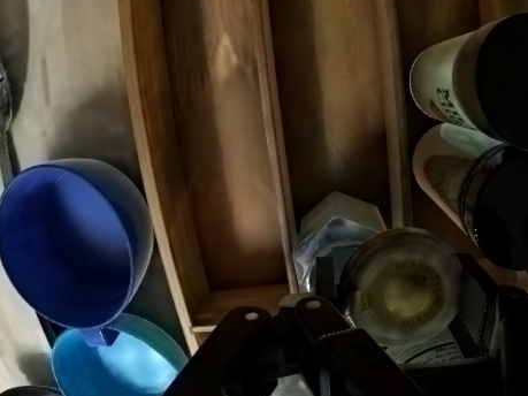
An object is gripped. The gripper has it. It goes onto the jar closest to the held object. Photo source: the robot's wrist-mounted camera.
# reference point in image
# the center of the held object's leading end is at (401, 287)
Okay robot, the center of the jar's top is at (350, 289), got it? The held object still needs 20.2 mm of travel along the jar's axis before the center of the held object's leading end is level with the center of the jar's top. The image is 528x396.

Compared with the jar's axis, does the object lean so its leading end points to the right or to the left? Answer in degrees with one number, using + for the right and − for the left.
-1

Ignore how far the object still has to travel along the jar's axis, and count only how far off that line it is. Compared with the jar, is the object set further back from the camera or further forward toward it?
Further forward

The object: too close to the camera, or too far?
Too close

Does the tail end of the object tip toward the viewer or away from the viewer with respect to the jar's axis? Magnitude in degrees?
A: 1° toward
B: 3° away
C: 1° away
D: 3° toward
D

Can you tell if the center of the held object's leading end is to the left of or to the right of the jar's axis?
Right

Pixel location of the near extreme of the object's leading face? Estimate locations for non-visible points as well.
(386, 229)

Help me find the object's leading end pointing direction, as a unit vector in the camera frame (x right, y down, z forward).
[-0.04, -0.27, 0.96]

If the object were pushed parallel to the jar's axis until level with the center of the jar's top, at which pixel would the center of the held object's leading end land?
(393, 266)

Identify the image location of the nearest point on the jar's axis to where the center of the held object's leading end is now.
(354, 313)
